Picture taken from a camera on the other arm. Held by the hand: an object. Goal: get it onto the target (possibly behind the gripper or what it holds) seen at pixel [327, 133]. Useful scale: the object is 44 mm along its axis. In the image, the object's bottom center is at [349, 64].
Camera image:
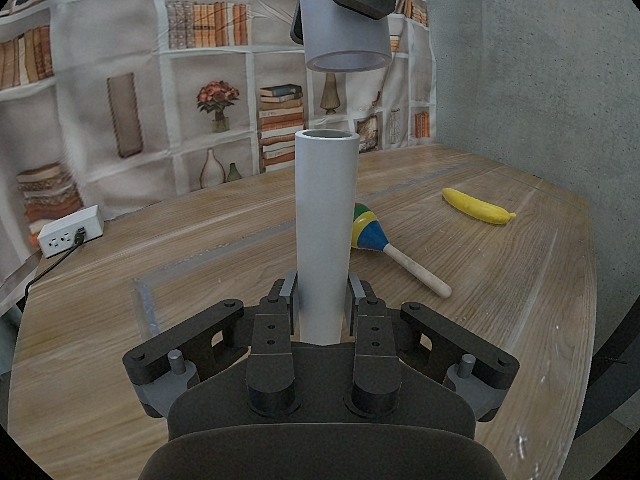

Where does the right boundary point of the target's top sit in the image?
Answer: [360, 134]
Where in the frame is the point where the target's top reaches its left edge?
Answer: [294, 132]
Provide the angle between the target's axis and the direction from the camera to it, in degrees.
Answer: 81°
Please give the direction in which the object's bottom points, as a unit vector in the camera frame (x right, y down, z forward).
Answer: [0.08, 0.93, 0.37]
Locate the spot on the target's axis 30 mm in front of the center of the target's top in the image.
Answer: [328, 61]
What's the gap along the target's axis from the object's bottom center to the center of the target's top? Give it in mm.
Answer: 29 mm
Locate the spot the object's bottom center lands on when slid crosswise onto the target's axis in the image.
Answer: [328, 63]
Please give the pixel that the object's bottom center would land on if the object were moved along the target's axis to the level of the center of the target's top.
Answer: [346, 133]
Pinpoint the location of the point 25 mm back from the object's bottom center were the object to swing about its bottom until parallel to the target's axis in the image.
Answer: [350, 6]
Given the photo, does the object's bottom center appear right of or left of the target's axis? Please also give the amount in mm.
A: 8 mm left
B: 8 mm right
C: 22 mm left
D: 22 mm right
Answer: B
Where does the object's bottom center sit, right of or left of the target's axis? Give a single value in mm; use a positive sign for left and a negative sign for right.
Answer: -8
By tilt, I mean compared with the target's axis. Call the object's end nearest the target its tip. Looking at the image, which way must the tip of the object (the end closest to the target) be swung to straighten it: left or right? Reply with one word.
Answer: left
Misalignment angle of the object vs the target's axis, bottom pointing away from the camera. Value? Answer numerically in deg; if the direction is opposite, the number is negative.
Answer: -10
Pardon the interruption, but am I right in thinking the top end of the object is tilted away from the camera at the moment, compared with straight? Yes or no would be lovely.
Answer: Yes
